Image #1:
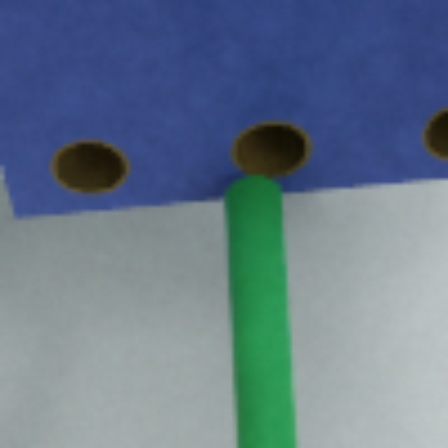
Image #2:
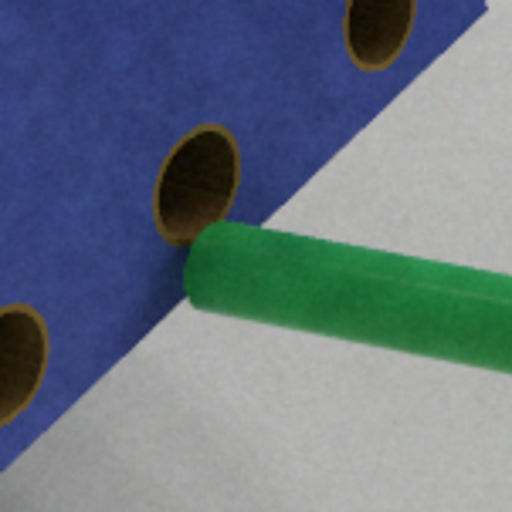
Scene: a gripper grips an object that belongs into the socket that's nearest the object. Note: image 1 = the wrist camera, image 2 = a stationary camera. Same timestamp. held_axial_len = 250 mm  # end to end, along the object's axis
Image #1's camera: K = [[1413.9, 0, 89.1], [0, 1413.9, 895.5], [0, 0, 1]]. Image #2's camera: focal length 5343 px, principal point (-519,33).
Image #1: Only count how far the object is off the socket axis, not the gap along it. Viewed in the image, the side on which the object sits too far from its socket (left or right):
Left

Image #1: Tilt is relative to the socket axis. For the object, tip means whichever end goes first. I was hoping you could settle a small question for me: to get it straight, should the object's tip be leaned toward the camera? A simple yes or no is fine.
Yes

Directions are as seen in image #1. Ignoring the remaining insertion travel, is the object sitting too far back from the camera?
Yes.

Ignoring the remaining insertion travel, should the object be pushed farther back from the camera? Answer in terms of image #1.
No.
